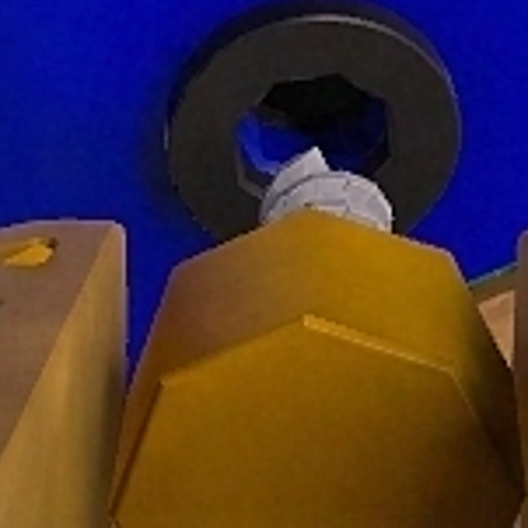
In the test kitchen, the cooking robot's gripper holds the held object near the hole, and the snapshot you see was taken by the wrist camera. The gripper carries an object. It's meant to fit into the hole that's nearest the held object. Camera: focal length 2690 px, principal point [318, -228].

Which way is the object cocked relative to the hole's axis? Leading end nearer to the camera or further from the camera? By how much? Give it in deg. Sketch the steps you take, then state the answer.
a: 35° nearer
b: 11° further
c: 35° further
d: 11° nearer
If it were straight, the object would be seen about 35° from end-on
It's seen about 24° from end-on
Its tail end leans 35 - 24 = 11° nearer to the camera, so its leading end points further from the camera
Final answer: b
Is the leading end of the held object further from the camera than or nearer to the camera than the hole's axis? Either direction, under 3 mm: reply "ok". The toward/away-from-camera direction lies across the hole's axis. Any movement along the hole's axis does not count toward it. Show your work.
Leading end at [325, 205], hole at [315, 145]
Gap along the axis ≈ 9.7 mm
Pushed straight in, it lands at [312, 136]
Its miss has a component of 9.4 px nearer to the camera
Scale that way ≈ 10.4 px/mm
Offset = 9.4 / 10.4 = 0.9 mm
Final answer: ok
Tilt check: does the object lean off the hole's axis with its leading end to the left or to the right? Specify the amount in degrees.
5° right
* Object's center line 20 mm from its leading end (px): [321, 323]
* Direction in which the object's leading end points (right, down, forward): [0.02, -0.26, 0.96]
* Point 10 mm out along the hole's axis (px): [329, 216]
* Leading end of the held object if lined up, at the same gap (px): [328, 214]
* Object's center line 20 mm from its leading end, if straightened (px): [355, 365]
